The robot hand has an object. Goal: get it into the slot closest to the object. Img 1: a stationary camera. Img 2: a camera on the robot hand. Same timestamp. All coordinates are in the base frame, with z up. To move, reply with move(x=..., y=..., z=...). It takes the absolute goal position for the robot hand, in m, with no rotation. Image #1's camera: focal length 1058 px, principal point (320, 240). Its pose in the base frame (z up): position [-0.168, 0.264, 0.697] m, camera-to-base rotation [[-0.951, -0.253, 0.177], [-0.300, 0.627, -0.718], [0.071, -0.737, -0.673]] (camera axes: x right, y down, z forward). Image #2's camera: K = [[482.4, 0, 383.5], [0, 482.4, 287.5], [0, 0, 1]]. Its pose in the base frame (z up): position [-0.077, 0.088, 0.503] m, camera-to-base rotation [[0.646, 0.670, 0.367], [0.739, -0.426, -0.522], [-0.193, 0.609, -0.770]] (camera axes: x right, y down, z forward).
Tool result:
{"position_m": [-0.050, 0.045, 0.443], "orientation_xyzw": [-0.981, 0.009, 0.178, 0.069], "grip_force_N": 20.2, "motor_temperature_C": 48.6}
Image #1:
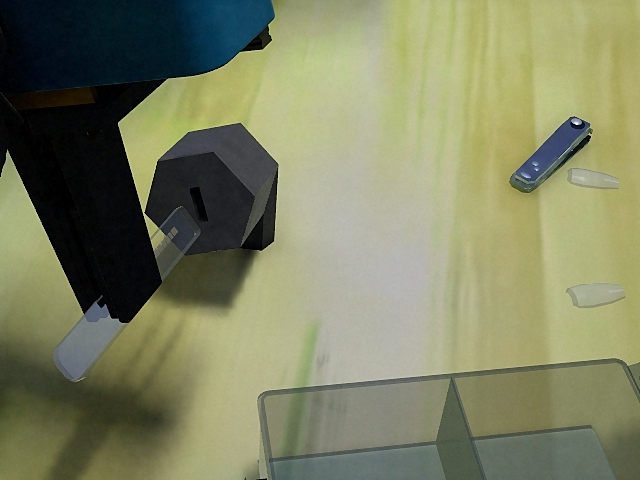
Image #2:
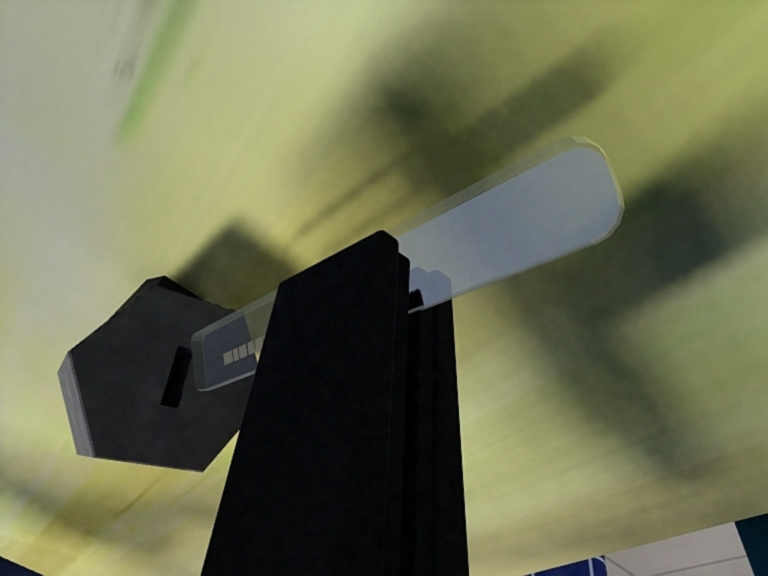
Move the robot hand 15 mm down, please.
move(x=-0.050, y=0.045, z=0.428)

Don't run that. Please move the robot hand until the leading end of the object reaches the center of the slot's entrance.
move(x=-0.050, y=0.036, z=0.443)
